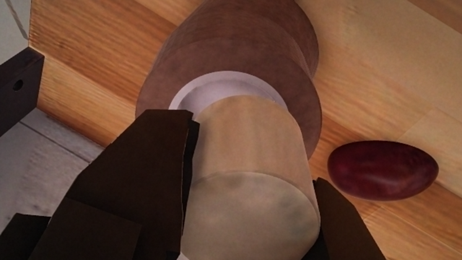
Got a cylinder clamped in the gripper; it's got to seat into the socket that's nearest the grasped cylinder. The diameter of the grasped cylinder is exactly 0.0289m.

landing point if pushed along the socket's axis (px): (243,100)

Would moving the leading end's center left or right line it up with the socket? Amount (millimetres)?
left, 4.7 mm

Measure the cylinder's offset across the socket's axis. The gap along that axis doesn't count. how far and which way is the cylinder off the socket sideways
4.7 mm right
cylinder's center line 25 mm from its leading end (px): (244,213)
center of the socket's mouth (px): (228,128)

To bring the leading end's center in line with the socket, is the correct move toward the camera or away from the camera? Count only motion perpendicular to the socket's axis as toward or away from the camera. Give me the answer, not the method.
away

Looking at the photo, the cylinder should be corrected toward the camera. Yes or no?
No
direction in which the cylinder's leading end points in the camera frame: [0.03, -0.52, 0.85]
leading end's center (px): (244,144)
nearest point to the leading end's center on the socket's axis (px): (226,175)
